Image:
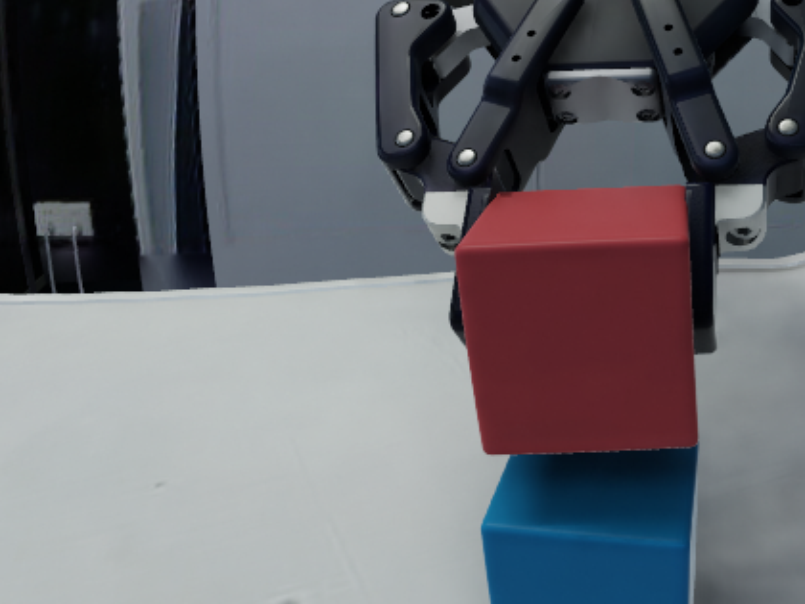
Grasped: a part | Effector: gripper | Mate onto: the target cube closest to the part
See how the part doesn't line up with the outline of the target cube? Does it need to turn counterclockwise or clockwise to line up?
clockwise
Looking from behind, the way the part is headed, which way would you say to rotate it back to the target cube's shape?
Clockwise.
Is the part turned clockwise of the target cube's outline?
No.
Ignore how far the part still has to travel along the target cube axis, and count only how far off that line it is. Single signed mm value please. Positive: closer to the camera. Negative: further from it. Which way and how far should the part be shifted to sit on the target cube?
5
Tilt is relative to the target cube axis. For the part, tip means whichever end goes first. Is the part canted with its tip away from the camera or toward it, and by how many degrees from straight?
Tip toward the camera, 2°
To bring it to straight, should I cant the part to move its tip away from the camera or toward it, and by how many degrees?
Tip away from the camera, 2°
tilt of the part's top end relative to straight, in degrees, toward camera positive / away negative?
-2°
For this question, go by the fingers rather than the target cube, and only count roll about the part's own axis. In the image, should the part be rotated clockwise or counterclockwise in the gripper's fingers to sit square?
clockwise
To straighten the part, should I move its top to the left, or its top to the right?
Top to the right
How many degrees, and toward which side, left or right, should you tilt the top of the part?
5 degrees, right
